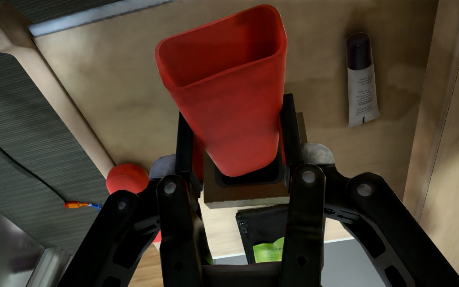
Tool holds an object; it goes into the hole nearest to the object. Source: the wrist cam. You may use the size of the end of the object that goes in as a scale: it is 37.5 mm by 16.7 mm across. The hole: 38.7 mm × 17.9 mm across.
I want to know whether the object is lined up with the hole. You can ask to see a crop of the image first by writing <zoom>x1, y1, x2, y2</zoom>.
<zoom>120, 0, 360, 240</zoom>
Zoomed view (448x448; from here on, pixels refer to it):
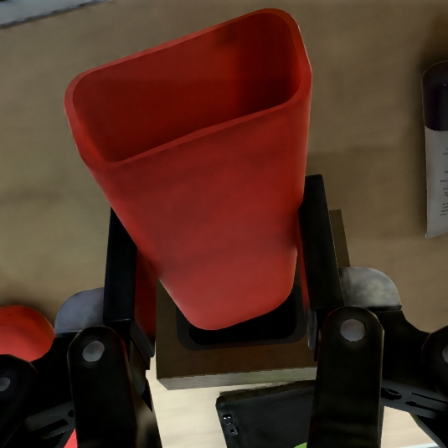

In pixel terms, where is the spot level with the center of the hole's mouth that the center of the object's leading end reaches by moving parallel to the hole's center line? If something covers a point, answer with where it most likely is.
(240, 307)

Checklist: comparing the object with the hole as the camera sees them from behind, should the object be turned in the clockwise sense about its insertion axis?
Yes

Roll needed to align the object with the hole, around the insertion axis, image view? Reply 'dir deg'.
cw 15

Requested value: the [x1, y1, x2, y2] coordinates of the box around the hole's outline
[187, 289, 296, 344]

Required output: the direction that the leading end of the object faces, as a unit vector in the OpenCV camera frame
[0.14, 0.40, 0.91]

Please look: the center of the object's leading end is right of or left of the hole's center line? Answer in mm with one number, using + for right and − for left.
-0.4

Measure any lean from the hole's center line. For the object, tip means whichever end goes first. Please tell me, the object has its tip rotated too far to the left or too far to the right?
Too far to the right.

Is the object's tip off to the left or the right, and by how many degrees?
The right, 2°

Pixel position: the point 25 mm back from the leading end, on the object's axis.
(232, 275)

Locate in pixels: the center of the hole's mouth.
(242, 316)

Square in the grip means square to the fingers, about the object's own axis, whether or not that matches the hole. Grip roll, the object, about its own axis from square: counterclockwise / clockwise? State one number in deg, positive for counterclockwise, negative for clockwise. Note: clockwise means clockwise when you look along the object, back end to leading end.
16

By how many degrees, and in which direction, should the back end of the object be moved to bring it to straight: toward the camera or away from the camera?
3°, toward the camera

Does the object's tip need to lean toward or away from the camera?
It needs to lean away from the camera.

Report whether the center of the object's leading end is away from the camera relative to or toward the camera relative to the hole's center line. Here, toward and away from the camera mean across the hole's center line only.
away

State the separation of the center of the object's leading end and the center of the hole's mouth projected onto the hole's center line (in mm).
4.5 mm

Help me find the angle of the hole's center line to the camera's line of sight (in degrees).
16 degrees

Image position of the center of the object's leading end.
(239, 303)

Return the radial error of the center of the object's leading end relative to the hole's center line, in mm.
3.6 mm
